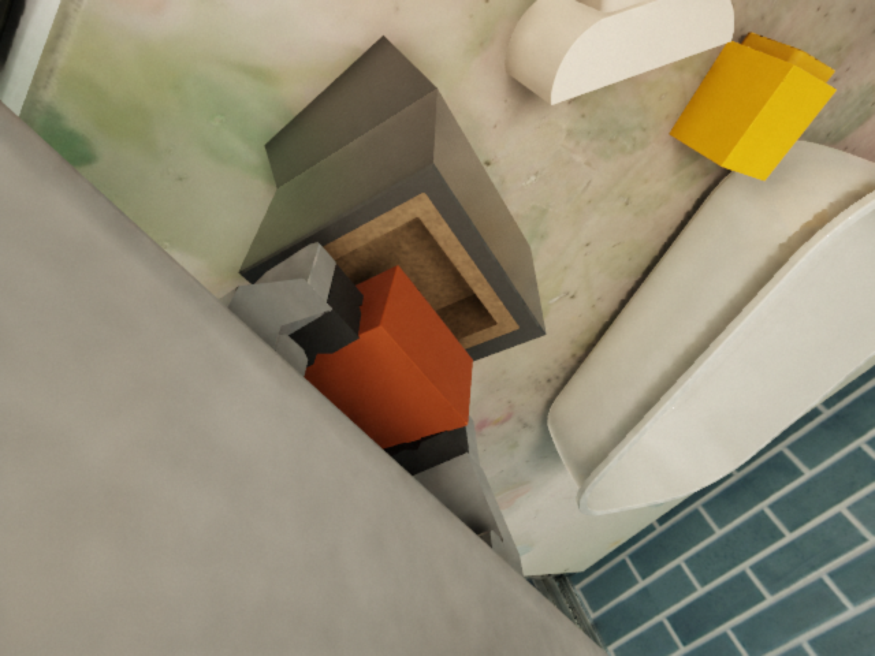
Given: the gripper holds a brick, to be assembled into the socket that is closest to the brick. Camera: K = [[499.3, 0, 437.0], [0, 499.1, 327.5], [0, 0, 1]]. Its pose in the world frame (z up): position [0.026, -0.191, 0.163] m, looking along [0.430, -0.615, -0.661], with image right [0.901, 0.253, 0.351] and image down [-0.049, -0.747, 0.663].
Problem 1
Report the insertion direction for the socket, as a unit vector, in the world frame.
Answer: [0.35, 0.12, -0.93]

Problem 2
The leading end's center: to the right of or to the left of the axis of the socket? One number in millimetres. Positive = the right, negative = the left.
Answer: -1.6

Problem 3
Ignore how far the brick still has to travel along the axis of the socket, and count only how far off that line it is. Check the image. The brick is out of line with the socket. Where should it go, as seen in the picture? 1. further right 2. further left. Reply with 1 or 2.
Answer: 1

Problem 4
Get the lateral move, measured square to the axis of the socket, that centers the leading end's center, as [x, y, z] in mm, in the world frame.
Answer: [0.8, 5.3, 1.0]

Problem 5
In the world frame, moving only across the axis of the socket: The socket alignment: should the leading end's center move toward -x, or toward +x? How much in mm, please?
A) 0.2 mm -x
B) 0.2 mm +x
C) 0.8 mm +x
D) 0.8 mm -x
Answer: C

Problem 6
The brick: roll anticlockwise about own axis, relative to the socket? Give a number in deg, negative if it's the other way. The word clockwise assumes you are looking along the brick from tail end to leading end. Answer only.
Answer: 1

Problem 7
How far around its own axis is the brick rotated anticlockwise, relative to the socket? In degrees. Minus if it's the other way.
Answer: 1

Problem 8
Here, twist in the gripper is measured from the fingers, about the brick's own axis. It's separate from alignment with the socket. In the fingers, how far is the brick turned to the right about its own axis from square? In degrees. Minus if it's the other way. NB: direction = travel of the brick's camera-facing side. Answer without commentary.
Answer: 0

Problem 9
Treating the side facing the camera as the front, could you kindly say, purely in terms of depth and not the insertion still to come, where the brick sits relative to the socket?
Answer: Behind it

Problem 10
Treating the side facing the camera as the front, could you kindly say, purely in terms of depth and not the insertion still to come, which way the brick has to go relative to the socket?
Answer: Toward the front

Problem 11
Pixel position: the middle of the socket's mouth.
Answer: (396, 305)

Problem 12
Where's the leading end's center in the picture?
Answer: (386, 325)

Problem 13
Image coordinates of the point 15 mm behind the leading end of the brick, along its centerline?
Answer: (374, 369)

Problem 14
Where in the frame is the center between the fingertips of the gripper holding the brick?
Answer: (376, 348)

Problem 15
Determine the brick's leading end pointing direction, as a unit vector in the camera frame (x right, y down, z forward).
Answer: [0.11, -0.67, 0.74]

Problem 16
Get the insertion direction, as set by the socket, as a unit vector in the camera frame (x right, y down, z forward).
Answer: [0.02, -0.72, 0.69]

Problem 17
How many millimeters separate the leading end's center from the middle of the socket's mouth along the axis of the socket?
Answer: 2.0 mm

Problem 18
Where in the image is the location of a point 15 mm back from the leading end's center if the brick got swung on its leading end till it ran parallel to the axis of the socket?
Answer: (380, 373)

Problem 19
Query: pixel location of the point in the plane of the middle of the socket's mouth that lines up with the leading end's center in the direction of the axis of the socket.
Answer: (387, 319)
